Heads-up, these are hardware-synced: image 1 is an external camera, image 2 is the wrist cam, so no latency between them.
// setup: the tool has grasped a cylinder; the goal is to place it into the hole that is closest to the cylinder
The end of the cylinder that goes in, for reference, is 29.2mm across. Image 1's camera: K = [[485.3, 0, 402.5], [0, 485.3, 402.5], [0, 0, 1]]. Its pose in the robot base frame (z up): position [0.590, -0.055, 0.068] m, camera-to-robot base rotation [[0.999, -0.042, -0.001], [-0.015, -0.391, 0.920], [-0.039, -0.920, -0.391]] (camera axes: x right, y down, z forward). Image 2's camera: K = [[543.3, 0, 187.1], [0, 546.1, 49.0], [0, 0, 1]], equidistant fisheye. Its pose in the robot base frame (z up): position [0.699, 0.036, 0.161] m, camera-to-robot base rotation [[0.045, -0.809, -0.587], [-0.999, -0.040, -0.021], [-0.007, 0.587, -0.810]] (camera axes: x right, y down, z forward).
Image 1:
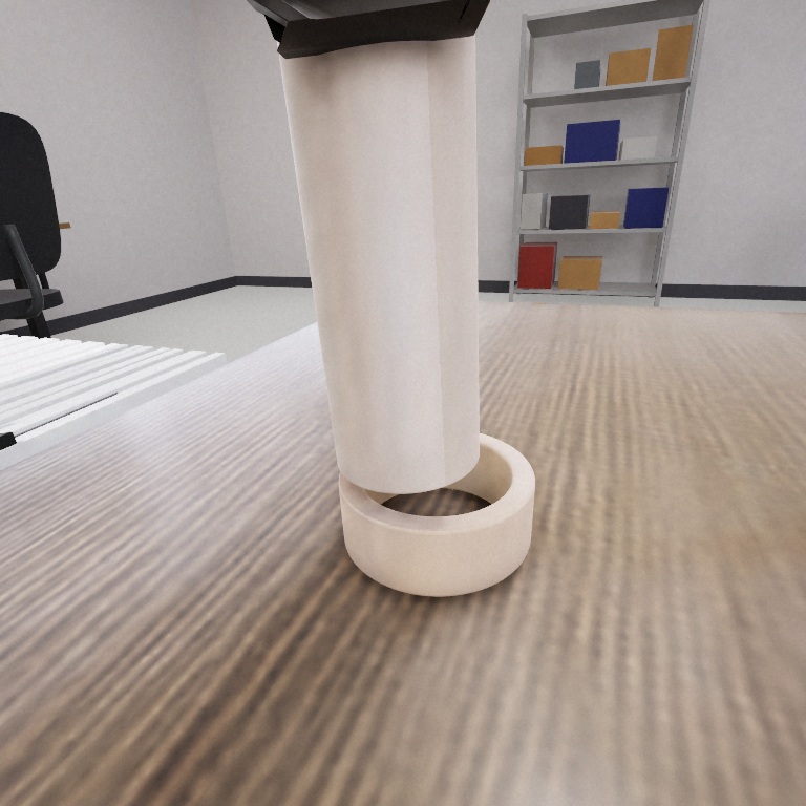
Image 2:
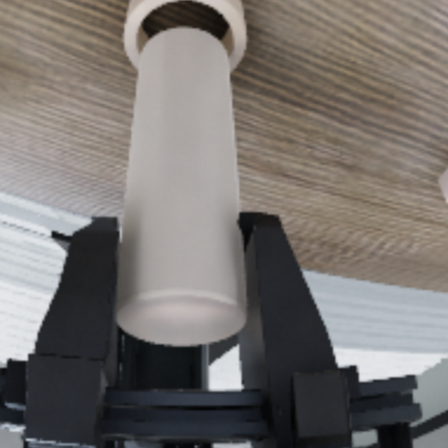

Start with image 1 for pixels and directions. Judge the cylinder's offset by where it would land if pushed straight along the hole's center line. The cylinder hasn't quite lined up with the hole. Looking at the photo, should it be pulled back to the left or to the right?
It should be pulled back to the right.
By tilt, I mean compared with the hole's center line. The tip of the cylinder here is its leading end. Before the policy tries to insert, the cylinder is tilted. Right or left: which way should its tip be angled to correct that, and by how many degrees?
Left, 2 degrees
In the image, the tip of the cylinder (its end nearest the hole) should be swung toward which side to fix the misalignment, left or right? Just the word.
left
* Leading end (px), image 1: [408, 454]
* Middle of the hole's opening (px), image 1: [435, 469]
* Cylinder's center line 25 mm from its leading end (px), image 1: [398, 337]
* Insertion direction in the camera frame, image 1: [0.04, 0.92, 0.39]
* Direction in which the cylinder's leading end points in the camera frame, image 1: [0.07, 0.92, 0.40]
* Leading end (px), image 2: [184, 62]
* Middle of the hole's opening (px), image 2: [185, 42]
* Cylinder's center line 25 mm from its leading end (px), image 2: [183, 116]
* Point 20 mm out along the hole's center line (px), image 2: [184, 81]
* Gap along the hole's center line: 3.7 mm
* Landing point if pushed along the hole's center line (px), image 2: [184, 56]
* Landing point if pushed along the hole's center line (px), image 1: [408, 470]
